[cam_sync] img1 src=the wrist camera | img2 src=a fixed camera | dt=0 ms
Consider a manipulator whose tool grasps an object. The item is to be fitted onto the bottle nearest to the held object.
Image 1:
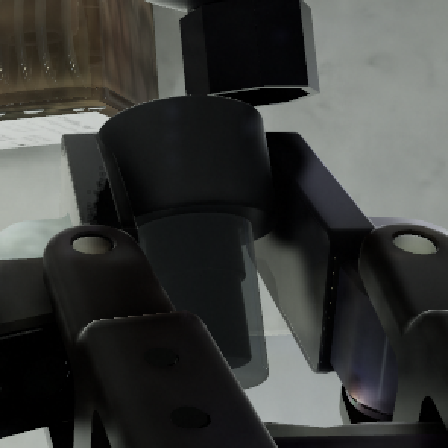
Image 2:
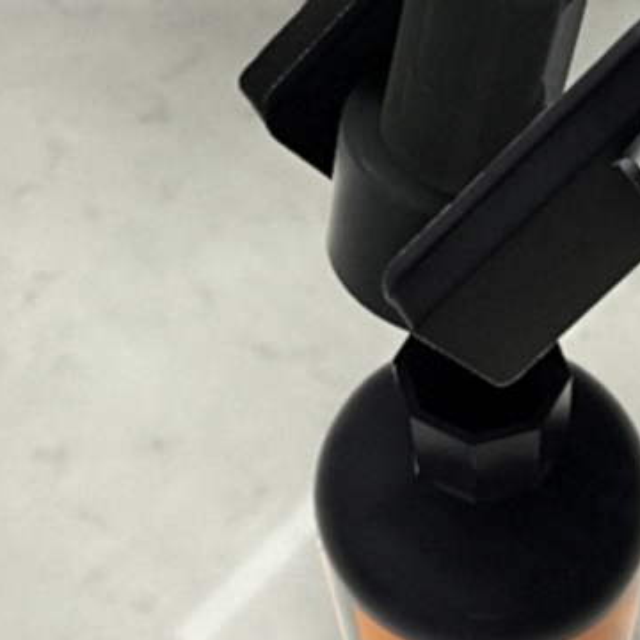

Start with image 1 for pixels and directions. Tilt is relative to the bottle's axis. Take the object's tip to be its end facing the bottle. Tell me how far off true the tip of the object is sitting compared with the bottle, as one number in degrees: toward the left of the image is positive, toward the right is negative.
3°

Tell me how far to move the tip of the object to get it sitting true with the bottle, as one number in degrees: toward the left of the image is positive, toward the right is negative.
-3°

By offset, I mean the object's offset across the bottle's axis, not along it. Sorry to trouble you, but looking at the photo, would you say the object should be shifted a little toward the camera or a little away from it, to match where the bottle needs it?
away

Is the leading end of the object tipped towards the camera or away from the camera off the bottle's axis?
away

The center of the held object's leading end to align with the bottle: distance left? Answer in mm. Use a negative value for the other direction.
-11.8

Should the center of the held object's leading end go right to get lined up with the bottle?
yes

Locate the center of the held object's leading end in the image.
(178,129)

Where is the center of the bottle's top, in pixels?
(252,98)

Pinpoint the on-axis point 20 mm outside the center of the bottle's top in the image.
(264,222)

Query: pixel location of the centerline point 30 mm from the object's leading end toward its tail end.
(201,315)

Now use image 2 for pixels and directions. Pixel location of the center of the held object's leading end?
(436,259)

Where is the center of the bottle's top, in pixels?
(481,366)

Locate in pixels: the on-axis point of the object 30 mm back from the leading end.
(489,32)

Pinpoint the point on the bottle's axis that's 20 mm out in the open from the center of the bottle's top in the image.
(477,256)

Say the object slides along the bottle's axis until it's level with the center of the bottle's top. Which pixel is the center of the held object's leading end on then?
(438,283)

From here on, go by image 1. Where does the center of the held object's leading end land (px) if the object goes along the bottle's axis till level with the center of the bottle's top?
(175,101)
